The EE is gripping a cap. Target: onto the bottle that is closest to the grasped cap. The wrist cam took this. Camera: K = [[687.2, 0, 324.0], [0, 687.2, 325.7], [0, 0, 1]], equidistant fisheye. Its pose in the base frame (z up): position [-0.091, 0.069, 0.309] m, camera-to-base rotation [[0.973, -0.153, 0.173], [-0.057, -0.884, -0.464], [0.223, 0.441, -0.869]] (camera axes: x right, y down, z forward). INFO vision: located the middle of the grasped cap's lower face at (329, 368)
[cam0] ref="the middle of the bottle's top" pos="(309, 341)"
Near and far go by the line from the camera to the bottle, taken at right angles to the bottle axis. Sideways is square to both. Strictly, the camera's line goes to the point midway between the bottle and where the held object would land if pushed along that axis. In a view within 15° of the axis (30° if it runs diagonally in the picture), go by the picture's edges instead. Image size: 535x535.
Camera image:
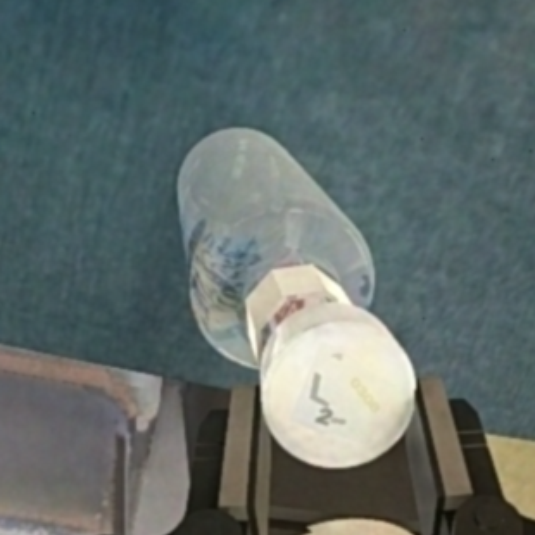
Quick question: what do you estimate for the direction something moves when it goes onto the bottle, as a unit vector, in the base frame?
[0.00, 0.00, -1.00]
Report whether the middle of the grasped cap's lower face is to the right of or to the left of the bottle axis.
Right
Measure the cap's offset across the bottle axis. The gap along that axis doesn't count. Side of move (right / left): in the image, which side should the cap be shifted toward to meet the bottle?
Left
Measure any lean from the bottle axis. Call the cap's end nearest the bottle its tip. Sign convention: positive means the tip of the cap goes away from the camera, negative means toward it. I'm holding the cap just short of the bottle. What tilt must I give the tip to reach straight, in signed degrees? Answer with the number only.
-15
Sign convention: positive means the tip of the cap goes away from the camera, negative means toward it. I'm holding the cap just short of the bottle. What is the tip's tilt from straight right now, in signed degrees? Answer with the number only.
15
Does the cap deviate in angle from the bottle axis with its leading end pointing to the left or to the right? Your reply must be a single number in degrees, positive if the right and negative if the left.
2
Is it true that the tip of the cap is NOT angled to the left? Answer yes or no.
yes
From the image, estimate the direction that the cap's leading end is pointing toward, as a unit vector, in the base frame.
[0.11, -0.23, -0.97]
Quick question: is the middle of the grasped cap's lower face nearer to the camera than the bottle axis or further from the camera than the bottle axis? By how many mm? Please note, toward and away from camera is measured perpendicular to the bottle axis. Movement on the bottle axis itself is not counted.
4.5 mm further
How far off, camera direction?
4.5 mm too far from the camera.
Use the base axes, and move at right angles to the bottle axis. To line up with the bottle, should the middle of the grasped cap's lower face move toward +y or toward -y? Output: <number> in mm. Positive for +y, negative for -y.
3.8
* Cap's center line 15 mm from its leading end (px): (337, 389)
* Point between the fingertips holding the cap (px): (339, 429)
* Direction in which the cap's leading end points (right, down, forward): [-0.10, -0.24, 0.97]
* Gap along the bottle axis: 8.2 mm
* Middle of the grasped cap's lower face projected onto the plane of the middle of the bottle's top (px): (322, 352)
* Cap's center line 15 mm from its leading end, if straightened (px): (345, 402)
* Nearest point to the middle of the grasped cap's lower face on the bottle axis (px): (316, 357)
